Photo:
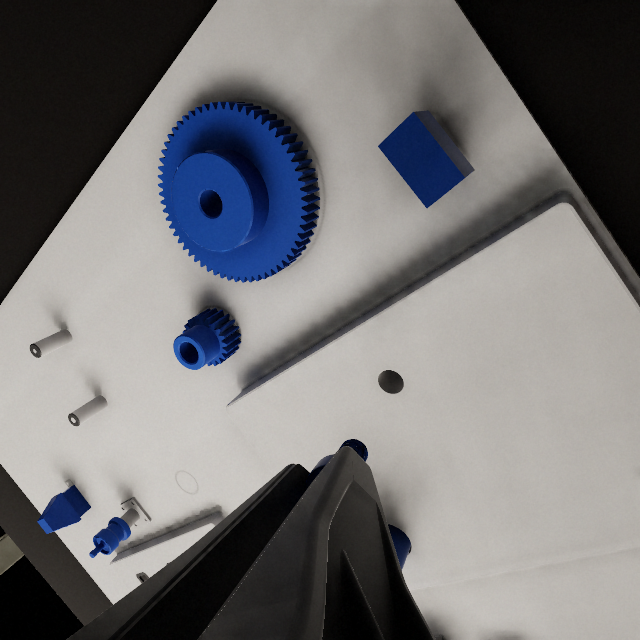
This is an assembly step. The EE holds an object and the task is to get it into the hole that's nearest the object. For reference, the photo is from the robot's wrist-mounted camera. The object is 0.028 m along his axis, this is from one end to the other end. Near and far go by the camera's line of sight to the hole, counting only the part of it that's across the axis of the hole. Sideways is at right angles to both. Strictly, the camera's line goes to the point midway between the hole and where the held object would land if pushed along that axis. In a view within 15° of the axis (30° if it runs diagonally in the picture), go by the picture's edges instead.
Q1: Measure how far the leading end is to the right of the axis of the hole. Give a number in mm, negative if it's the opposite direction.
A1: +1.8
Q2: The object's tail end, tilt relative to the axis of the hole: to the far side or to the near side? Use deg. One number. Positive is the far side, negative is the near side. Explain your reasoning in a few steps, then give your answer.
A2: Leading end at (354, 452)
10 mm back along its center line: (346, 464)
If it were straight, that would be at (340, 474)
The difference has a component of 9.9 px to the near side
At about 2.7 px/mm, that's 9.9 / 2.7 = 3.7 mm
Its tail end leans asin(3.7 / 10) = 22° that way, so its leading end points to the far side
Answer: -22
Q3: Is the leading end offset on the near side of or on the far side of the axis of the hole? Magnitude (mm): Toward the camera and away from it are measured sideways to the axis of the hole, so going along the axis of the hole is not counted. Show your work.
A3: Leading end at (354, 452), hole at (390, 382)
Gap along the axis ≈ 35.9 mm
Pushed straight in, it lands at (391, 390)
Its miss has a component of 6.8 px to the far side
Scale that way ≈ 2.39 px/mm
Offset = 6.8 / 2.39 = 2.8 mm
Answer: far side, 2.8 mm
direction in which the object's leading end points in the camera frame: [0.25, -0.07, 0.96]
